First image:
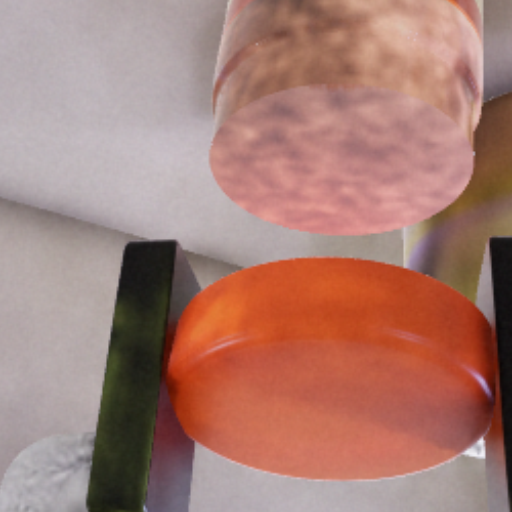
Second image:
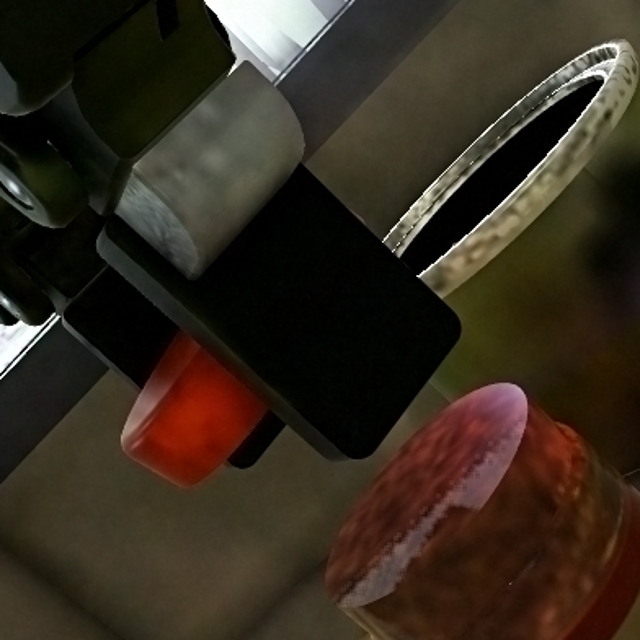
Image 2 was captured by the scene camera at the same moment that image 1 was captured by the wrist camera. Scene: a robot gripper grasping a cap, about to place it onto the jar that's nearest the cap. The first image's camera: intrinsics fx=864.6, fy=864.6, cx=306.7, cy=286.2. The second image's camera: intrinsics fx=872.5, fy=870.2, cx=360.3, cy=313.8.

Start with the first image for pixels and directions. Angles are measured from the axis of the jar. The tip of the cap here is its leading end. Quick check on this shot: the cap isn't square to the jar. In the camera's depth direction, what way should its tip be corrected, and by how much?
Toward the camera, 9.0°

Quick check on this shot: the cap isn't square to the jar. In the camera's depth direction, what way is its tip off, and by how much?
Away from the camera, 9.0°

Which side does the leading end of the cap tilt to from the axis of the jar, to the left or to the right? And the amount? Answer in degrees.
Right, 0.4°

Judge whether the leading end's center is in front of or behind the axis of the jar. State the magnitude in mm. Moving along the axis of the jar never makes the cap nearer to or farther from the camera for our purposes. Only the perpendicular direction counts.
0 mm
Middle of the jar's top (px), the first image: [339, 169]
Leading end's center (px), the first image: [333, 351]
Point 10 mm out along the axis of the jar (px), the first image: [337, 227]
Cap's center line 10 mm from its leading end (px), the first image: [330, 417]
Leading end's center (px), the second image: [271, 350]
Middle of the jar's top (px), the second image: [421, 488]
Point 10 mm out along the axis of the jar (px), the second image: [371, 443]
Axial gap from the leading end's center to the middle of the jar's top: 29 mm
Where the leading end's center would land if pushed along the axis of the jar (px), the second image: [421, 486]
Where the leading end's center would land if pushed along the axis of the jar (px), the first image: [341, 171]
